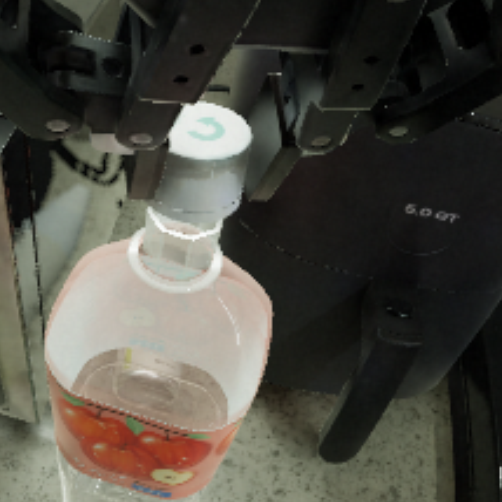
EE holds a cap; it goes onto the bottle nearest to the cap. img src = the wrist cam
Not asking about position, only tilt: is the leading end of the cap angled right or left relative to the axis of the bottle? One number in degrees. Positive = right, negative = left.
1
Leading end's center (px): (190, 189)
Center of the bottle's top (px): (187, 210)
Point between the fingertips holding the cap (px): (196, 170)
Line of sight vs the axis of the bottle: 47°
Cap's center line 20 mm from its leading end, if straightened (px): (199, 136)
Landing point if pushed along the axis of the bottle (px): (186, 211)
